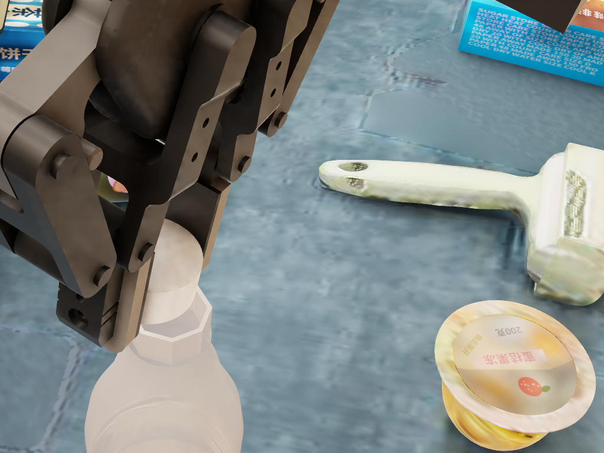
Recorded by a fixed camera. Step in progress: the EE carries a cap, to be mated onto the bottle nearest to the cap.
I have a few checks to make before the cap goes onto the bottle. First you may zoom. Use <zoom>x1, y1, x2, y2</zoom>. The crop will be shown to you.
<zoom>40, 200, 260, 420</zoom>
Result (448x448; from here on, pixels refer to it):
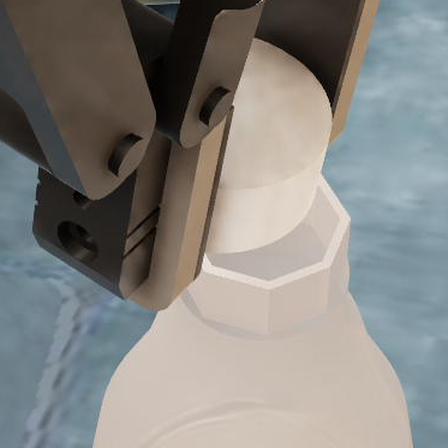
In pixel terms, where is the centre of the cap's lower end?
(209, 170)
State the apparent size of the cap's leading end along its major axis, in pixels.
217
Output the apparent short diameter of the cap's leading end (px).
156
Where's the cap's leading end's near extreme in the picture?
(206, 252)
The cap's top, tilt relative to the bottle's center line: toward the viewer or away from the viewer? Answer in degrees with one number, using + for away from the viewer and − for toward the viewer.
1
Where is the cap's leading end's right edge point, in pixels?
(316, 181)
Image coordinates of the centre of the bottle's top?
(264, 221)
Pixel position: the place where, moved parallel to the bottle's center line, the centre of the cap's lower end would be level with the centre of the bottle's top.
(209, 217)
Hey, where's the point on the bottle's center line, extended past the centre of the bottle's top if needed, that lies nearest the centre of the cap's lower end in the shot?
(266, 174)
